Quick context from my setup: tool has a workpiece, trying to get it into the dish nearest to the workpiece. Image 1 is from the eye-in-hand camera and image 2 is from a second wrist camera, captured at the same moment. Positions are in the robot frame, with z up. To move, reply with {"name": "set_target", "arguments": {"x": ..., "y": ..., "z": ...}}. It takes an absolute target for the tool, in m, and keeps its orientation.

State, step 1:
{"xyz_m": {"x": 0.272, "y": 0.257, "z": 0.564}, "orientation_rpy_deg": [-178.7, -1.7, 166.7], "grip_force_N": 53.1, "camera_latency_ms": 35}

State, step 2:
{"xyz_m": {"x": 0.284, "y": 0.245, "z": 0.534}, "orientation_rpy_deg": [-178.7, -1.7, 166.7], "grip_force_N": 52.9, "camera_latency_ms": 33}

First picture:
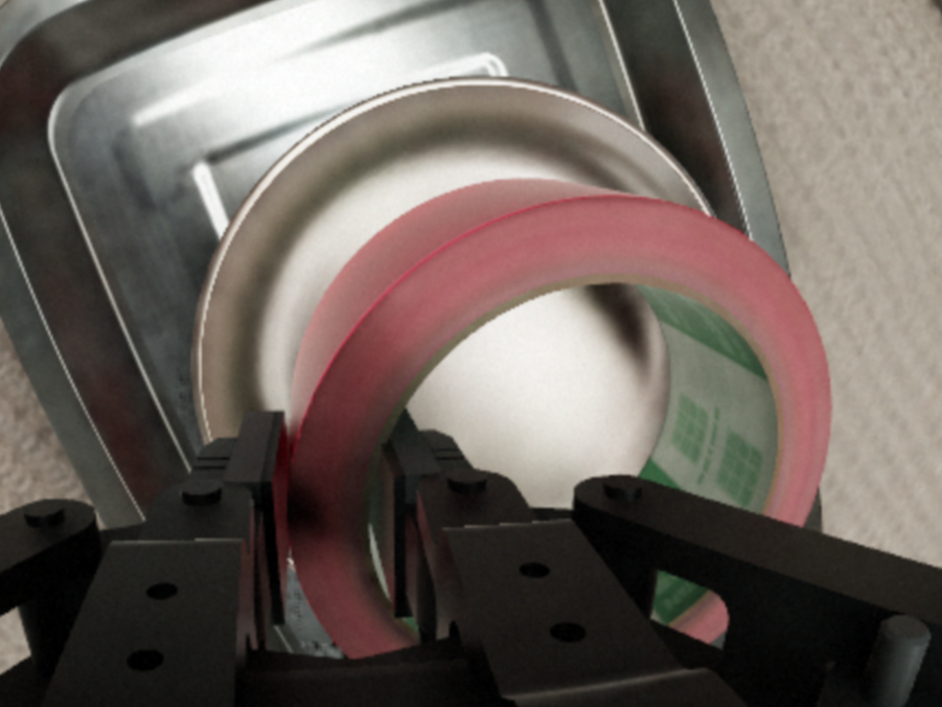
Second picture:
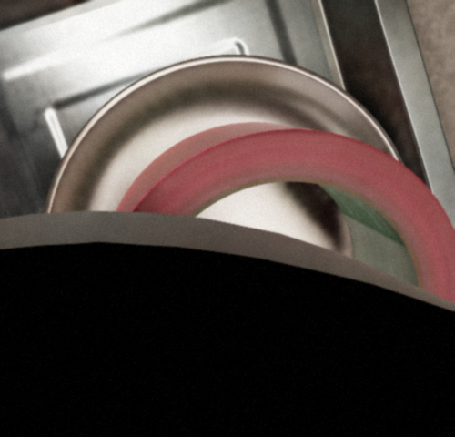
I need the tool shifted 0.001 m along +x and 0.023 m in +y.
{"name": "set_target", "arguments": {"x": 0.285, "y": 0.268, "z": 0.534}}
